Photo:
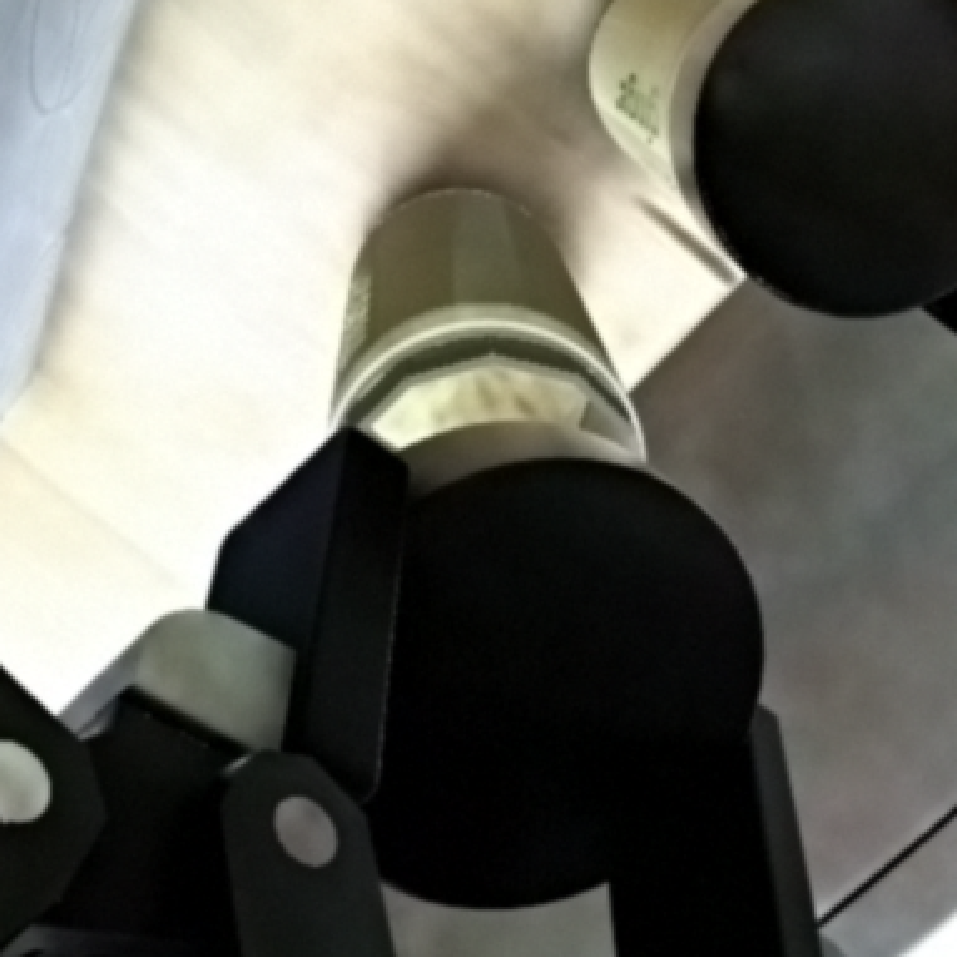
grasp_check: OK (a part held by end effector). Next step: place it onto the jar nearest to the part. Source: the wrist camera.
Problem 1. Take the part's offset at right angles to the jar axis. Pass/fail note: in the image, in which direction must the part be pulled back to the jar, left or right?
Right
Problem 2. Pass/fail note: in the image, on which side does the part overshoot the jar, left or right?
Left
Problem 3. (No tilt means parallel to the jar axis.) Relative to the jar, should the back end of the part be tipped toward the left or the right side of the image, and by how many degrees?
Toward the left side, 14 degrees
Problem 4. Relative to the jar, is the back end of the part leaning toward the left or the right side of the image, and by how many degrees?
Toward the right side, 14 degrees
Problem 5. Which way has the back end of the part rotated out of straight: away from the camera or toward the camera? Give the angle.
Toward the camera, 5°
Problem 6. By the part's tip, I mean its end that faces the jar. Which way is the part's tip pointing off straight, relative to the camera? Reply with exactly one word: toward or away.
away
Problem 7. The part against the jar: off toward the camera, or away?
toward the camera
